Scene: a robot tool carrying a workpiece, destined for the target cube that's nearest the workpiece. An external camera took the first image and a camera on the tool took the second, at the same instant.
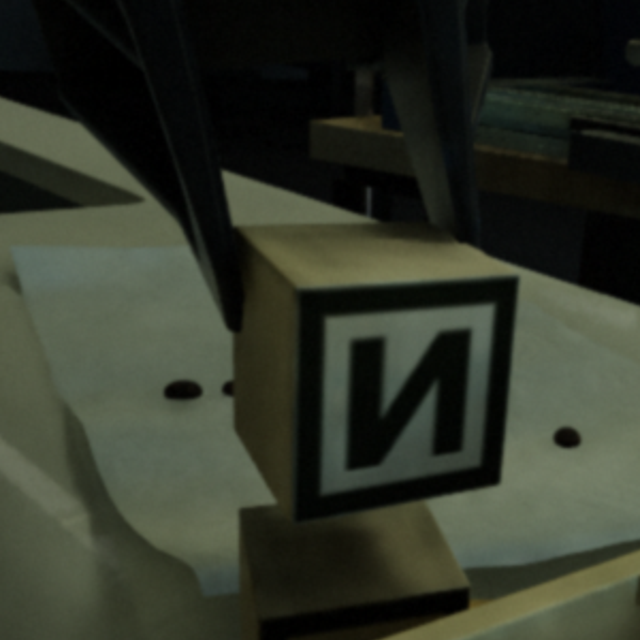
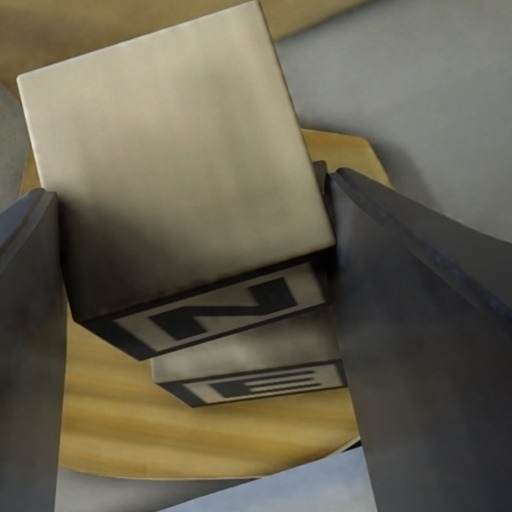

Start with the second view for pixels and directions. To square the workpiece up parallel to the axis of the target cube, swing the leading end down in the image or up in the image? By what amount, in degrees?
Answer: 0°
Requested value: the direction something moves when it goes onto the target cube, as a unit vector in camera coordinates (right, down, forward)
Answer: [0.20, 0.31, 0.93]
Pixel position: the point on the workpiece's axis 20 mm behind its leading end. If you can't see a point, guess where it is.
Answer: (188, 182)
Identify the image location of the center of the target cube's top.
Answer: (239, 269)
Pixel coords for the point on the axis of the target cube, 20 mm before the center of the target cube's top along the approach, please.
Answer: (218, 236)
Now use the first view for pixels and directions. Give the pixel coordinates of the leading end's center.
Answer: (363, 457)
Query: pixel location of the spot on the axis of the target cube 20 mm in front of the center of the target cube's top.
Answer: (354, 421)
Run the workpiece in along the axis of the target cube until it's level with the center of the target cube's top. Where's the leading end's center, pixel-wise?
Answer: (360, 552)
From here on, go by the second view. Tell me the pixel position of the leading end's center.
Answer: (213, 224)
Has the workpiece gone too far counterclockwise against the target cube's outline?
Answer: Yes
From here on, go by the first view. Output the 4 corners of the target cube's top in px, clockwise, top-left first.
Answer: (237, 506), (421, 487), (473, 583), (256, 616)
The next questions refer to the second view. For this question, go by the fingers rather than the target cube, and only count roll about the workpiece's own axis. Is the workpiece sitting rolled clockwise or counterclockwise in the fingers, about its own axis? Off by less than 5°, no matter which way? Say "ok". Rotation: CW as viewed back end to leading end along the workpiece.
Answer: Counterclockwise
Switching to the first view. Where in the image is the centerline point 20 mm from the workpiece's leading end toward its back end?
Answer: (367, 325)
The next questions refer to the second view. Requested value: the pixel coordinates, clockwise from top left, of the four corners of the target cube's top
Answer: (130, 189), (326, 157), (358, 356), (150, 385)
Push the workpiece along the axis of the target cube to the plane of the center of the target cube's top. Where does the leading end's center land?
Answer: (230, 251)
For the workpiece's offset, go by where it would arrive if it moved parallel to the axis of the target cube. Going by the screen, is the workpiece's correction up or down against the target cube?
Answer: The correction is down on the screen.
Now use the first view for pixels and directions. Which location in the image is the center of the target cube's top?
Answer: (350, 543)
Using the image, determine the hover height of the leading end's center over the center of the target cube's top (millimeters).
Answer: 16
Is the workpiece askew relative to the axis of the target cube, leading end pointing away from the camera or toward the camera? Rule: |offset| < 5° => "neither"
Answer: neither
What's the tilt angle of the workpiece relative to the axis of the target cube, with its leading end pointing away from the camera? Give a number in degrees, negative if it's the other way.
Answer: 0
